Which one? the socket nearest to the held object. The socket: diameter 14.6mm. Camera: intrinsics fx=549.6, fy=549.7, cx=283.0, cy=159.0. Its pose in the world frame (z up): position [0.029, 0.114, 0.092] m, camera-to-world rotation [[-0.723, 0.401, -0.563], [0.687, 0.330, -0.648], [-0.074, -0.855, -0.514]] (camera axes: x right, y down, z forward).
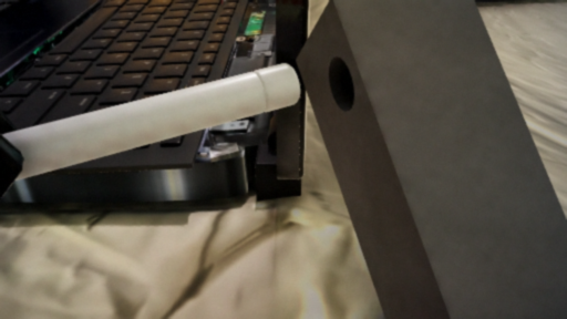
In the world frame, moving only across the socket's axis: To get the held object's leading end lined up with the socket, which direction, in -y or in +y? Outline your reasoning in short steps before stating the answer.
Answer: Move down in the image ≈ 3.2 mm, along [0.16, 0.40, -0.90]
Move away from the camera ≈ 3.9 mm, along [-0.33, -0.84, -0.43]
y: 3.2 × 0.4 + 3.9 × -0.84 = -2.0 mm
Answer: -y

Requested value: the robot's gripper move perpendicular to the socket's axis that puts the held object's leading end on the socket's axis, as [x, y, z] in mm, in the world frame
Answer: [-0.8, -2.0, -4.5]

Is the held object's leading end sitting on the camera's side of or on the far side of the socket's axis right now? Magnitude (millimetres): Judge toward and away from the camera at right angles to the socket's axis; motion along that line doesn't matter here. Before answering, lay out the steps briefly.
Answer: Leading end at (294, 82), socket at (341, 84)
Gap along the axis ≈ 14.0 mm
Pushed straight in, it lands at (344, 71)
Its miss has a component of 6.3 px towards the camera
Scale that way ≈ 1.61 px/mm
Offset = 6.3 / 1.61 = 3.9 mm
Answer: 3.9 mm to the camera's side

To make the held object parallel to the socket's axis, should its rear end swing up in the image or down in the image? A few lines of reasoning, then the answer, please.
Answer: Leading end at (294, 82)
50 mm back along its center line: (90, 136)
If it were straight, that would be at (88, 129)
The difference has a component of 6.7 px down in the image
At about 4.51 px/mm, that's 6.7 / 4.51 = 1.5 mm
Its rear end leans asin(1.5 / 50) = 2° that way, so its leading end points up in the image
Answer: up

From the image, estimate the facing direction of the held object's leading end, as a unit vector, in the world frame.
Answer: [-0.93, 0.36, 0.03]

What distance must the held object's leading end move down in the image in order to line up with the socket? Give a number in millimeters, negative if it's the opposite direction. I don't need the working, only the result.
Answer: 3.2

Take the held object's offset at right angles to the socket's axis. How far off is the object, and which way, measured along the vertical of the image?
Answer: 3.2 mm toward the top
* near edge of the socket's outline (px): (352, 82)
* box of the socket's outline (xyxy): [328, 56, 354, 111]
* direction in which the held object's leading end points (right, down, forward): [0.92, -0.28, 0.28]
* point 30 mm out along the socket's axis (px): (233, 110)
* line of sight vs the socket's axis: 66°
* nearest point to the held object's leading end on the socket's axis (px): (292, 96)
